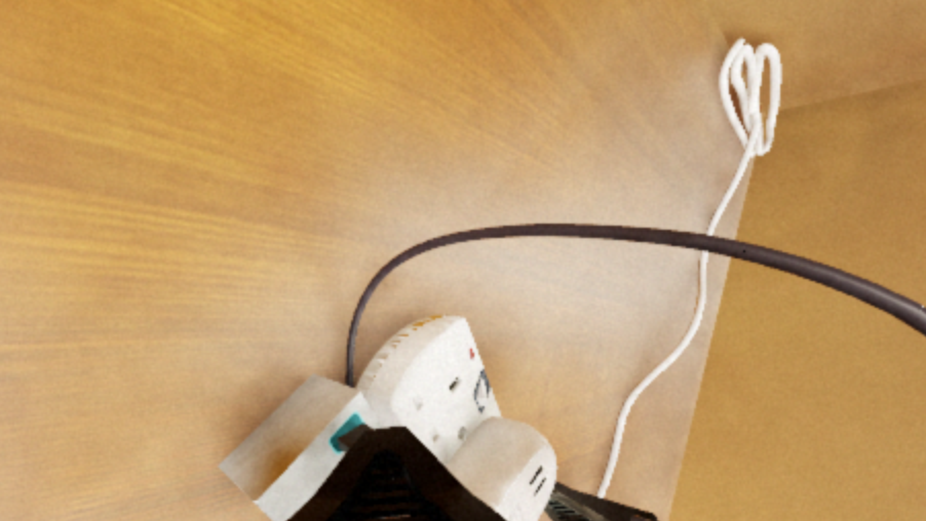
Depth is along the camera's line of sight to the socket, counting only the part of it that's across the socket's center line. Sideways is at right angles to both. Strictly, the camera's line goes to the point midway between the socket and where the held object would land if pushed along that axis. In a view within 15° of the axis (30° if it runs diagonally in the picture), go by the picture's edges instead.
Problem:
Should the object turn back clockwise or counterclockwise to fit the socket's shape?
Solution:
counterclockwise
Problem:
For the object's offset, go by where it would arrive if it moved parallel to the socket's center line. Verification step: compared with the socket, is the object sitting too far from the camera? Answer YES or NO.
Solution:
NO
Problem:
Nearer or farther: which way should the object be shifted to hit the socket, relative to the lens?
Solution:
Farther
